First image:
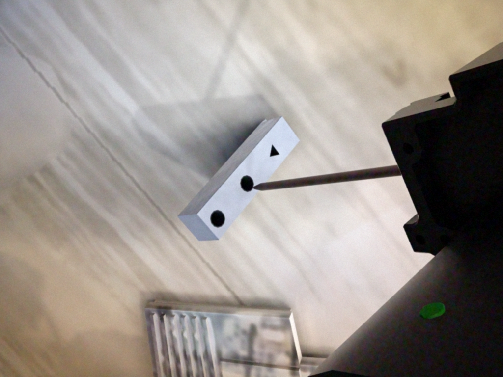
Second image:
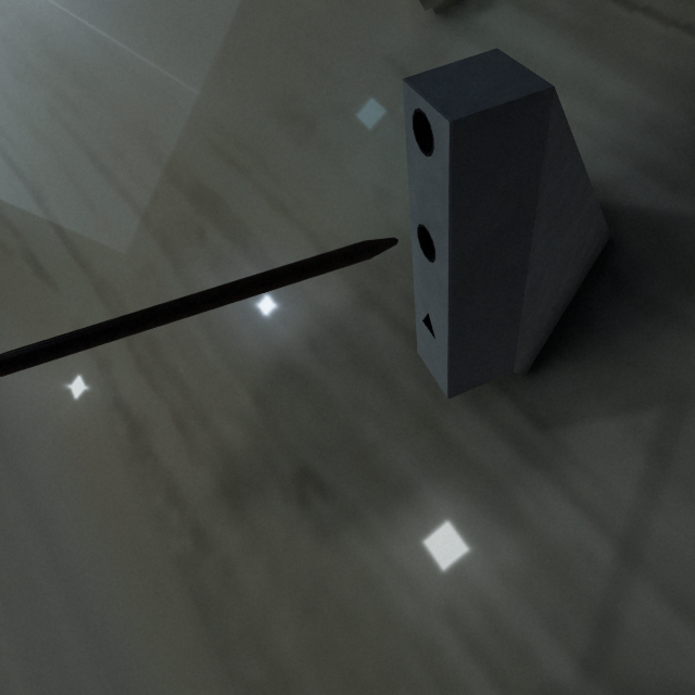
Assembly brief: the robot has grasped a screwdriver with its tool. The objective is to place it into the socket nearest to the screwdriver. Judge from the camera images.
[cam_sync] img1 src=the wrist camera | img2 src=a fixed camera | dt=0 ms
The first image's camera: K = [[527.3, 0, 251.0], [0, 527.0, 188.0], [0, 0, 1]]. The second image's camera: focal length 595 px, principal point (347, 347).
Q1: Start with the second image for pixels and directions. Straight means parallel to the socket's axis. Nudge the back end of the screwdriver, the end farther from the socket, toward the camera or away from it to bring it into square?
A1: Away from it
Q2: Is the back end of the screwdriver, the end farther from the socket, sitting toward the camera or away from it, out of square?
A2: Toward the camera
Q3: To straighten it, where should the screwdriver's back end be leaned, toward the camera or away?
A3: It should be leaned away from the camera.
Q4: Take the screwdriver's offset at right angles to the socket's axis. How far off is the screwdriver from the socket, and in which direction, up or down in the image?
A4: 3 mm up
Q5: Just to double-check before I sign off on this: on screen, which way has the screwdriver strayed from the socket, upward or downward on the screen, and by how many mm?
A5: Upward, 3 mm
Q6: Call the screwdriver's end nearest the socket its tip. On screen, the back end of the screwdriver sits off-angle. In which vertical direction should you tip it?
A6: Down
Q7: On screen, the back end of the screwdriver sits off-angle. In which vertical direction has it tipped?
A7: Up
